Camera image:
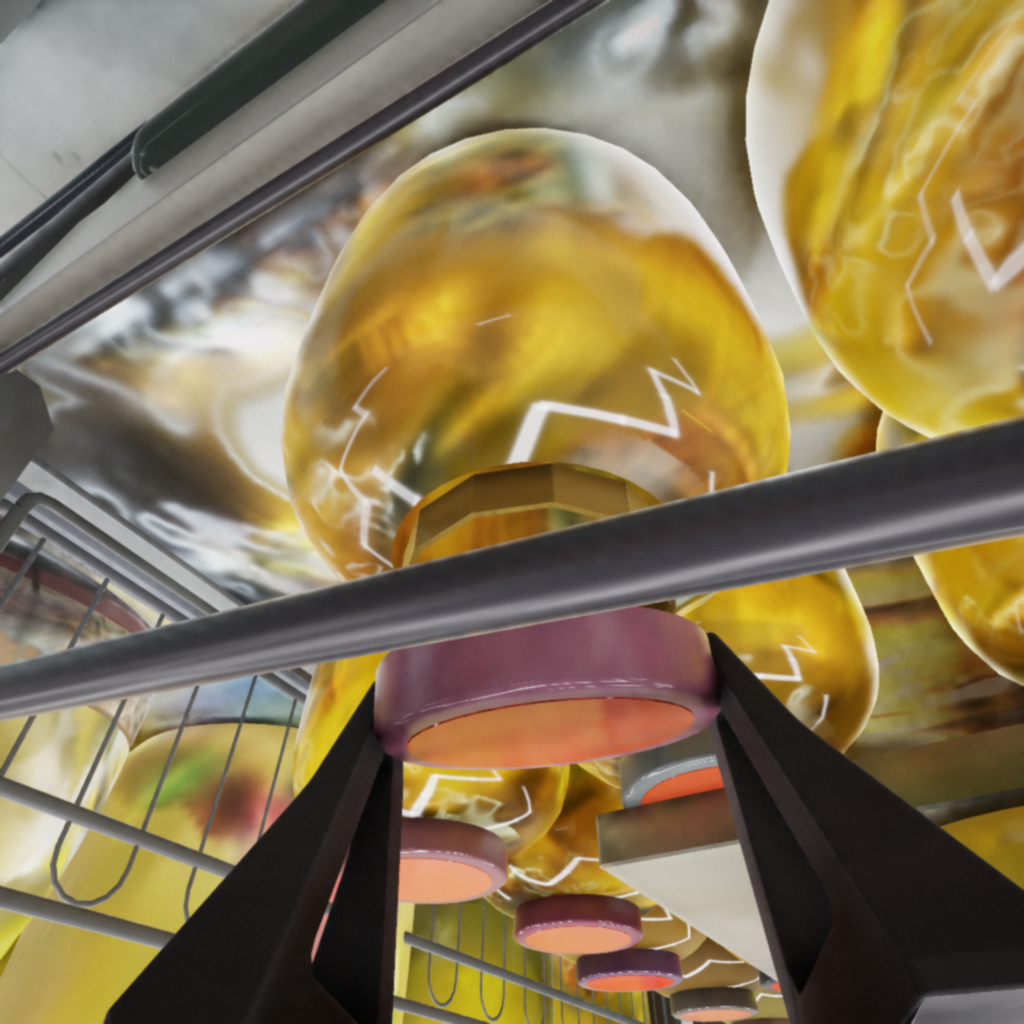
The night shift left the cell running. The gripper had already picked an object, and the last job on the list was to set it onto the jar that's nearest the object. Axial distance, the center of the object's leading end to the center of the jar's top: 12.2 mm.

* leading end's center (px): (543,668)
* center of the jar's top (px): (539,600)
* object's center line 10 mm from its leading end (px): (548,714)
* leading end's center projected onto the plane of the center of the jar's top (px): (541,622)
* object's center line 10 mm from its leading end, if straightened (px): (544,710)

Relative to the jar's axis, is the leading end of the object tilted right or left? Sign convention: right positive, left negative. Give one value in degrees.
-4

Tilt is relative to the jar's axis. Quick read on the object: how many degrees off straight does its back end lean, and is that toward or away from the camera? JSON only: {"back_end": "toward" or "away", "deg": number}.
{"back_end": "away", "deg": 14}

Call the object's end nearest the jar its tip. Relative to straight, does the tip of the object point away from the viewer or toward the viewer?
toward

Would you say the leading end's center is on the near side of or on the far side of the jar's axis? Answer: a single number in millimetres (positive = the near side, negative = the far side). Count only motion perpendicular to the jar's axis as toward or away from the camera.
-8.8

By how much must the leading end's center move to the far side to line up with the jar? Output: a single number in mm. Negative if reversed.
-8.8
